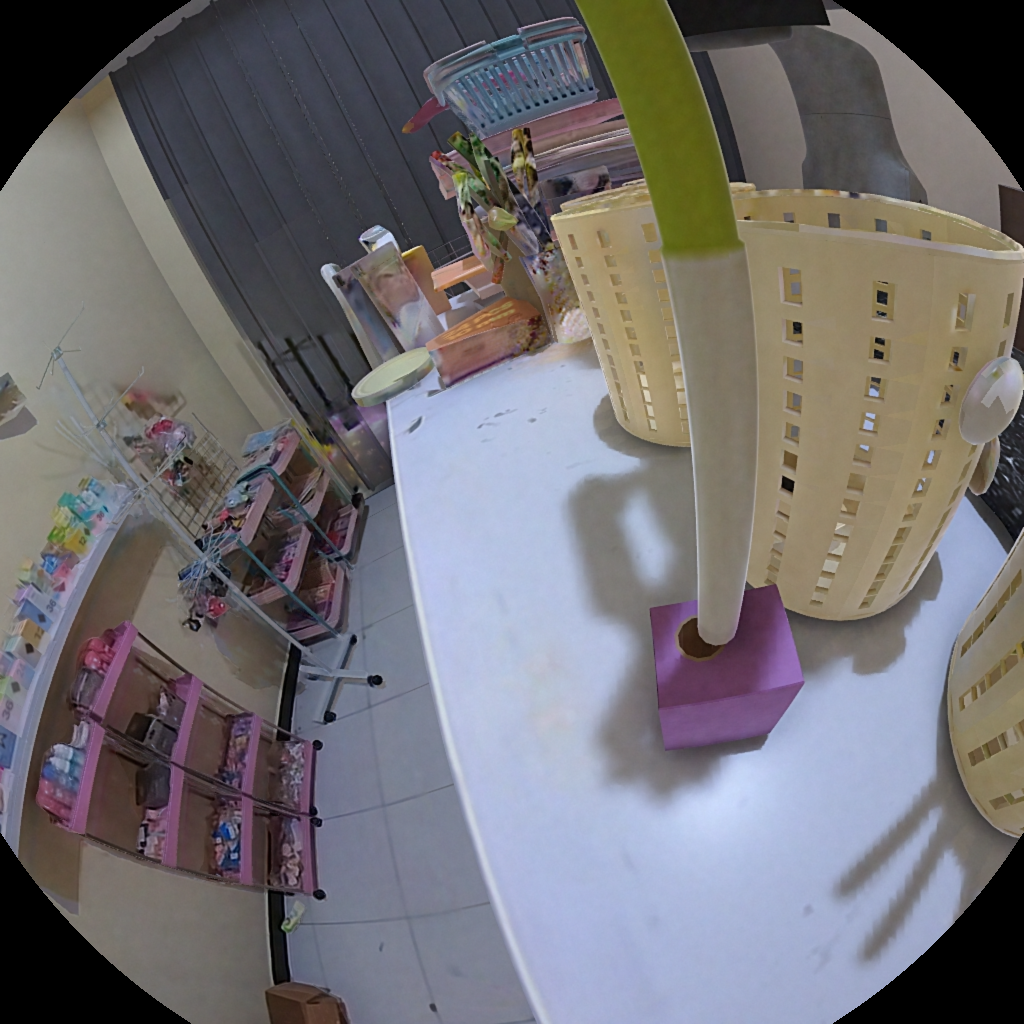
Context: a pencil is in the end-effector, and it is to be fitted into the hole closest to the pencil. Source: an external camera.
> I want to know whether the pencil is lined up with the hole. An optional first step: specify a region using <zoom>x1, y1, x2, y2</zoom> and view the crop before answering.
<zoom>610, 510, 790, 690</zoom>
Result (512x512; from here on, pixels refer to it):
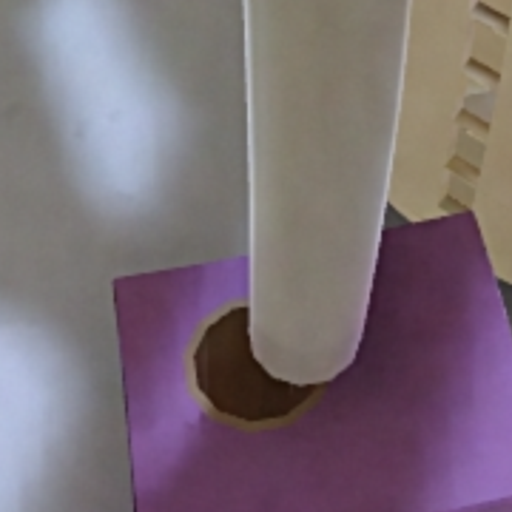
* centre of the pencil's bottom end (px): (304, 345)
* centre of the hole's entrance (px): (258, 361)
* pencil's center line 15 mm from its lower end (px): (317, 211)
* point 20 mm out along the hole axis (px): (261, 195)
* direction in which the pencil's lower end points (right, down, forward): [0.33, 0.71, 0.62]

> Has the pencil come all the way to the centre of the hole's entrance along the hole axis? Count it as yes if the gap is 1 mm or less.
no
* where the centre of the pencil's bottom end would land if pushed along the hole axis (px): (300, 376)

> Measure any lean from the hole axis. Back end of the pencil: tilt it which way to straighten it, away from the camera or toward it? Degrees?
Toward the camera, 1.6°

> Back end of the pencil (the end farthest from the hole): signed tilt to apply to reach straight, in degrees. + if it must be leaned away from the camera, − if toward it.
-1.6°

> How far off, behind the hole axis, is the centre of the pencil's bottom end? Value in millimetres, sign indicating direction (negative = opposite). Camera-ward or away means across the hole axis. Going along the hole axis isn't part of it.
-1.1

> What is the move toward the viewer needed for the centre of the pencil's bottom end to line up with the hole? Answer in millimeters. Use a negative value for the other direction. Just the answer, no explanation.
-1.1

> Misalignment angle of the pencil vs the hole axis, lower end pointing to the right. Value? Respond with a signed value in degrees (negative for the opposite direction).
-0.4
